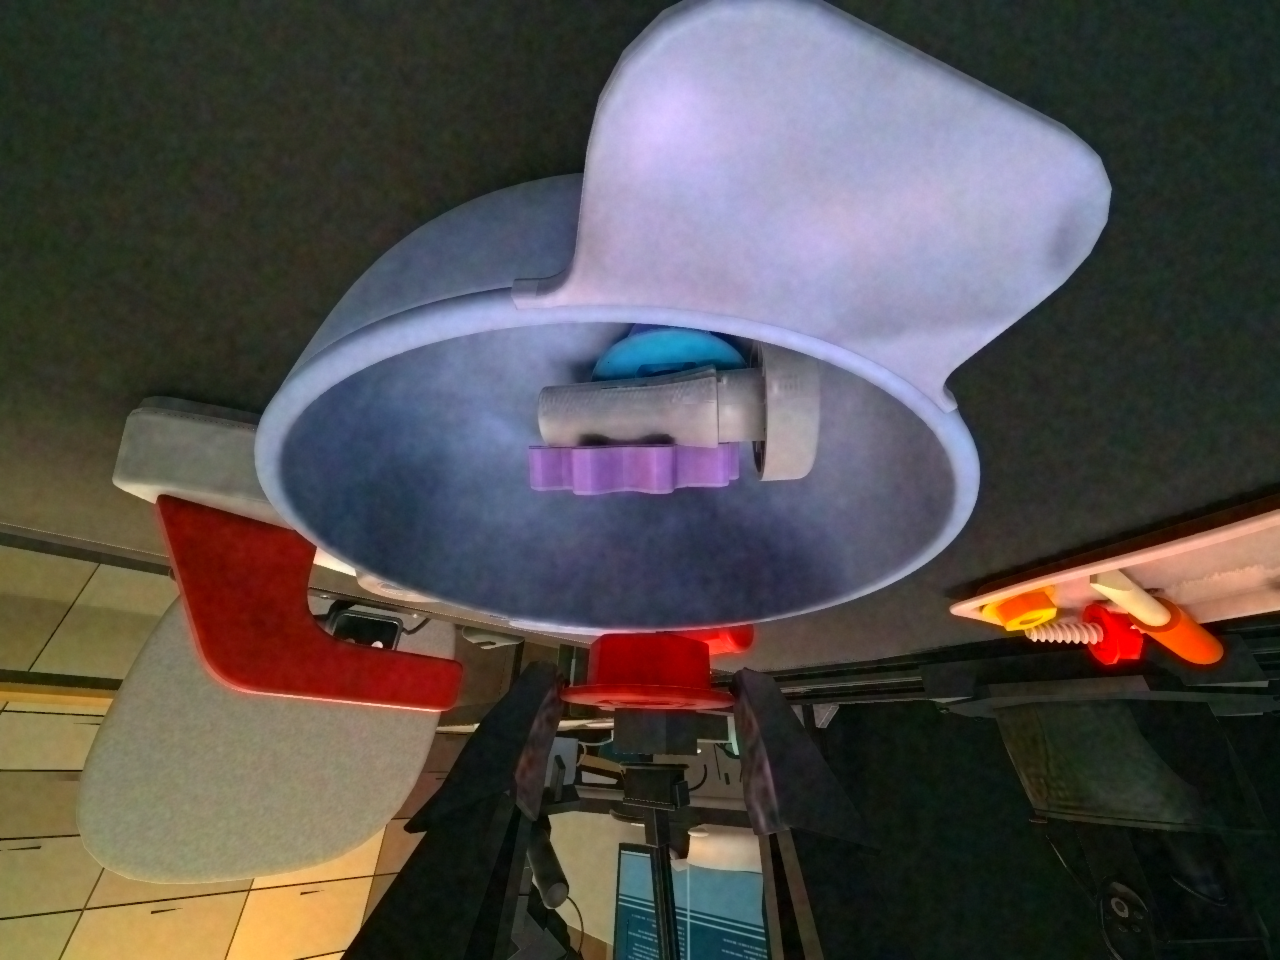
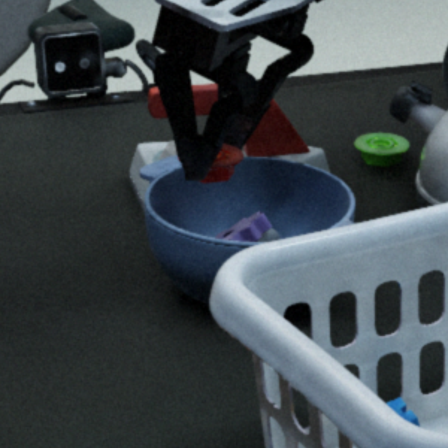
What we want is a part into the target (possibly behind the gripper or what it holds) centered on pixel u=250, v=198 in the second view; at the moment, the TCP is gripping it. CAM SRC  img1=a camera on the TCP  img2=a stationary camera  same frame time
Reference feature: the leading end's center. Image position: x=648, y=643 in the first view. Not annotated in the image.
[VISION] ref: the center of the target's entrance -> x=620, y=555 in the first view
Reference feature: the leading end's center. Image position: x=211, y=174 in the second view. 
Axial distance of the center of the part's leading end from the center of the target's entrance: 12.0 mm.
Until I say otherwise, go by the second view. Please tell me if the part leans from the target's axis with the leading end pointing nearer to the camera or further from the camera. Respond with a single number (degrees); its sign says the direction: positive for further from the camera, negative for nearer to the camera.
-1
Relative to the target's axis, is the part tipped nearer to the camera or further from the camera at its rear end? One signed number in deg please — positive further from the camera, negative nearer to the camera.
1
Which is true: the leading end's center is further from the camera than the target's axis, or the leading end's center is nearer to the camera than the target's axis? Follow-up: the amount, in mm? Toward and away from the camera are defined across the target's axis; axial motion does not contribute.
5.4 mm further
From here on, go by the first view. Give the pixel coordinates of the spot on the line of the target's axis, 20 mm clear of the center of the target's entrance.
x=614, y=663
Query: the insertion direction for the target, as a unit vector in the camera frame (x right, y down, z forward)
[0.03, -0.86, 0.51]
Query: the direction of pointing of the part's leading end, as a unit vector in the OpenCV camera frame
[0.03, -0.87, 0.49]
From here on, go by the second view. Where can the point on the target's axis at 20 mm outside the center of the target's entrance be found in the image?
x=251, y=165
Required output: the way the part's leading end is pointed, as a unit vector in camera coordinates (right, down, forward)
[0.00, 0.89, 0.46]
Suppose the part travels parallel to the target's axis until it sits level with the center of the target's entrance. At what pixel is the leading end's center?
x=210, y=194
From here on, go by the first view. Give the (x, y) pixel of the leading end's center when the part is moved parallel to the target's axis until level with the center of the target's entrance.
x=649, y=591
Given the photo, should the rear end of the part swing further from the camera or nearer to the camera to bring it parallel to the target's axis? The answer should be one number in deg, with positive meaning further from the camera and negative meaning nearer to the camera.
-1
